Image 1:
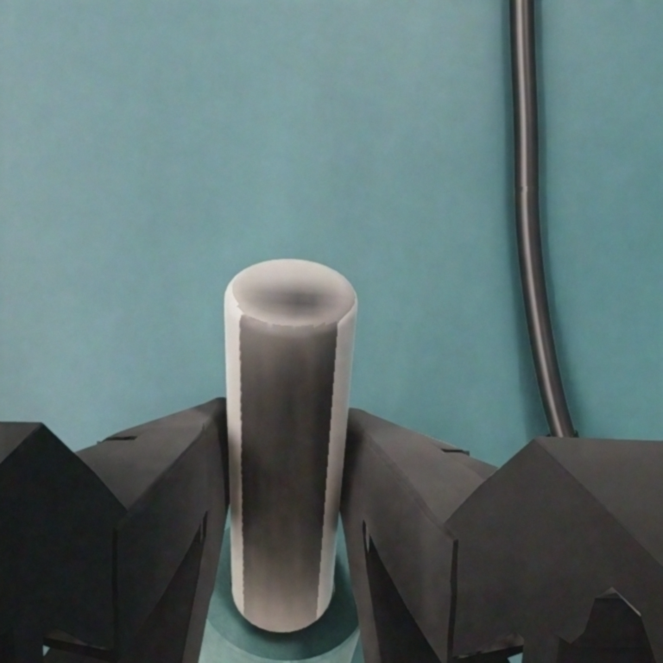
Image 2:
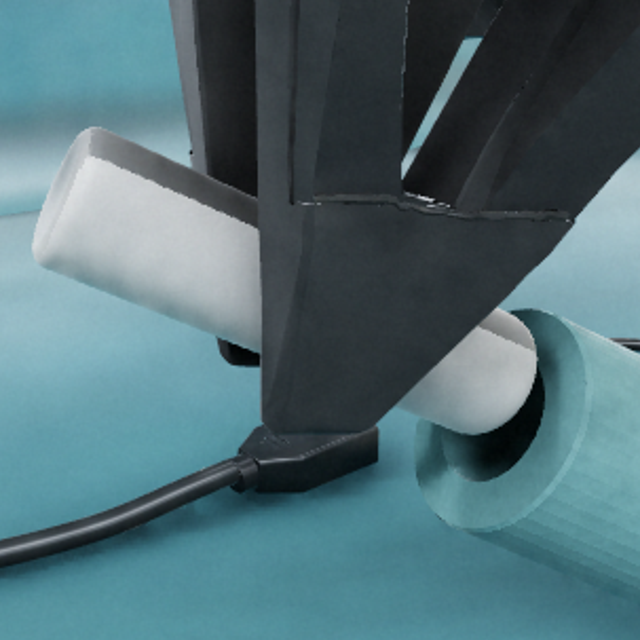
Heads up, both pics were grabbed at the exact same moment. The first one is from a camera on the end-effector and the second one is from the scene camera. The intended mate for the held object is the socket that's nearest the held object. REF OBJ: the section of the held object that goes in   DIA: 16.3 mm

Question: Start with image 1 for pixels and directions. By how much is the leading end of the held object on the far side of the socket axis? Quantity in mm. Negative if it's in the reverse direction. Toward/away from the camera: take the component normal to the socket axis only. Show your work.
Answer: Image 1: leading end at (282, 593), socket at (283, 581)
Image 2: leading end at (490, 376), socket at (489, 414)
Let g be the gap along the axis, d the offset away from image 1's camera, and s the offset to the right in image 1
s ≈ 0.3 mm
In image 1 it looks -1.8 mm out along the axis: 0.6 g + 0.8 d = -1.8
In image 2 it looks -4.4 mm across the axis (down is positive): 0.95 d - 0.31 s = -4.4
Solving: g = 3.0 mm, d = -4.5 mm
So: -4.5
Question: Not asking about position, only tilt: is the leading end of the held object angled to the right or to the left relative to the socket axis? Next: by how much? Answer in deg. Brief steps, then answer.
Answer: Leading end at (282, 593)
50 mm back along its center line: (293, 346)
If it were straight, that would be at (333, 351)
The difference has a component of 40.4 px to the left
At about 7.91 px/mm, that's 40.4 / 7.91 = 5.1 mm
Its tail end leans asin(5.1 / 50) = 6° that way, so its leading end points to the right
So: 6° right
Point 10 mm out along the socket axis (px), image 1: (291, 543)
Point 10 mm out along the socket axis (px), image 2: (422, 384)
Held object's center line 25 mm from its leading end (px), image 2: (322, 304)
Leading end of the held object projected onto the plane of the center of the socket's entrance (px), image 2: (509, 385)
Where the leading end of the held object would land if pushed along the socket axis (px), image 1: (279, 604)
